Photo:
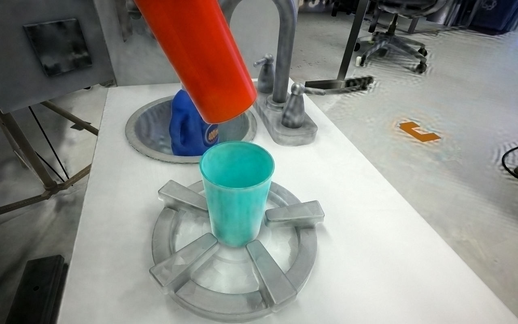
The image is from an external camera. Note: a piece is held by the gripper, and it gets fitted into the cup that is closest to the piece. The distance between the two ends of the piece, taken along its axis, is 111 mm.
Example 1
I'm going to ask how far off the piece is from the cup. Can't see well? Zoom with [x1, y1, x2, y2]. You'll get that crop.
[100, 0, 410, 310]
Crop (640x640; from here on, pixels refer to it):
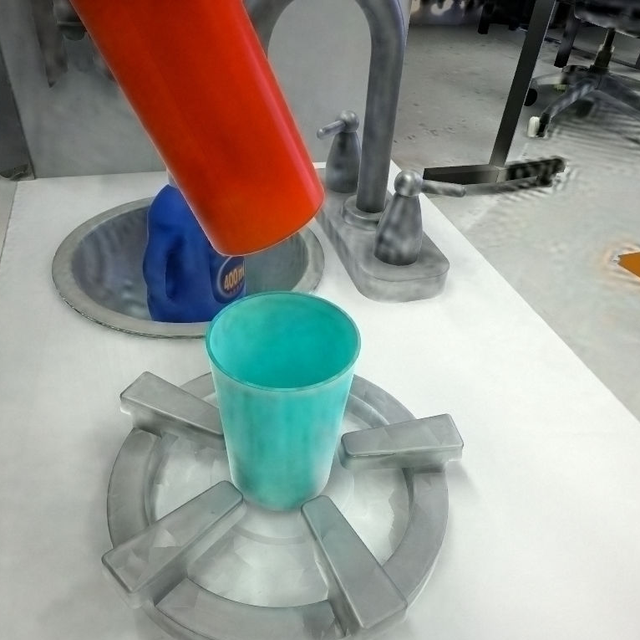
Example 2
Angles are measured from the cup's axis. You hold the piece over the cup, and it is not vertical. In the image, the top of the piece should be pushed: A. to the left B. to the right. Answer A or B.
B
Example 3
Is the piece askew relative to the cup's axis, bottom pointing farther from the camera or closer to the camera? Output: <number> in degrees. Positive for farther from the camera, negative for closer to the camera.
-3
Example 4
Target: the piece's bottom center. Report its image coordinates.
(269,220)
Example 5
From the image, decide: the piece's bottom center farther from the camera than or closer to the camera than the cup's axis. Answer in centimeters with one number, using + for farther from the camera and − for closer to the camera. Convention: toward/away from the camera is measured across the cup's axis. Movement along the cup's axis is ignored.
1.0
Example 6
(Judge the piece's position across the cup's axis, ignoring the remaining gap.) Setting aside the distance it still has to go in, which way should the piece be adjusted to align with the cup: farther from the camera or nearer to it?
Nearer
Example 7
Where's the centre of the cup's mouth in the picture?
(284,335)
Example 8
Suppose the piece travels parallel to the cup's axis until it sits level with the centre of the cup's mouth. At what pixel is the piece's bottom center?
(268,316)
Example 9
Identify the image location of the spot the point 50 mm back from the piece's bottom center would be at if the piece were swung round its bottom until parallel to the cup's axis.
(271,26)
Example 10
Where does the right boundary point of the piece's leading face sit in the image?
(326,196)
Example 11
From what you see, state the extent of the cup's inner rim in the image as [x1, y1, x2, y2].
[210, 293, 356, 387]
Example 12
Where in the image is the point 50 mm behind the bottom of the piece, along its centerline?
(174,43)
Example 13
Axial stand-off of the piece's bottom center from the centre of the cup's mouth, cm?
3.5 cm
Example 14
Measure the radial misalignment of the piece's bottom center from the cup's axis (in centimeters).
1.1 cm
